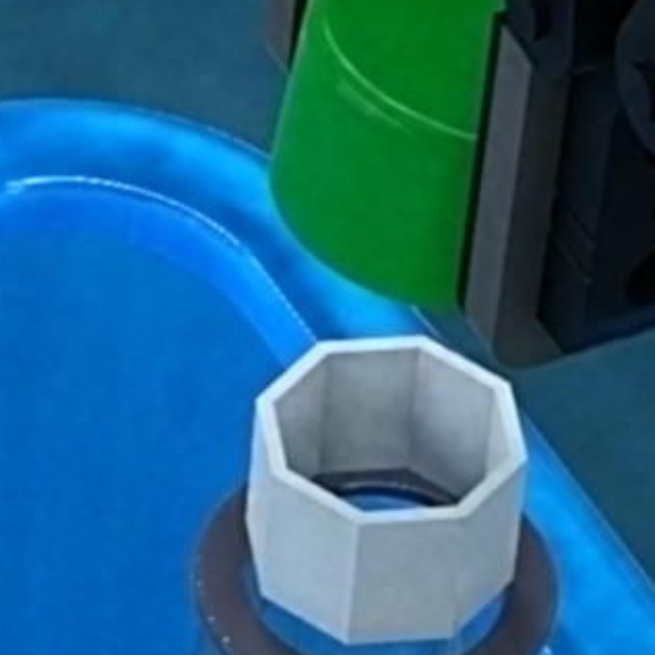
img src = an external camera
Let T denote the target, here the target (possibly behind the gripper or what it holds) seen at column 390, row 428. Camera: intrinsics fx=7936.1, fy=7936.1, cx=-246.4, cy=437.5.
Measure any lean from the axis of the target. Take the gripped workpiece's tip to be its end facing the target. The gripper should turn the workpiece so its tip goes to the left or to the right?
So the tip goes to the right.

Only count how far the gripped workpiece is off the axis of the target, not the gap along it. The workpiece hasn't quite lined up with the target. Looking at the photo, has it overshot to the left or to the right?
It has overshot to the right.

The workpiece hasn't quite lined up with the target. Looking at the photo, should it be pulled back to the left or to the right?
It should be pulled back to the left.

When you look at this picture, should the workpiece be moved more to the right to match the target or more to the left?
left

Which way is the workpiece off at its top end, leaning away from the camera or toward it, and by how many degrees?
Away from the camera, 4.2°

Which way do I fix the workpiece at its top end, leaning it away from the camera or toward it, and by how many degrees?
Toward the camera, 4.2°

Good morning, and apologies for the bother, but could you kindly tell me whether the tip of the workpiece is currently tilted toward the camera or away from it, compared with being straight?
Toward

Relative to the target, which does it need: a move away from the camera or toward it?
away
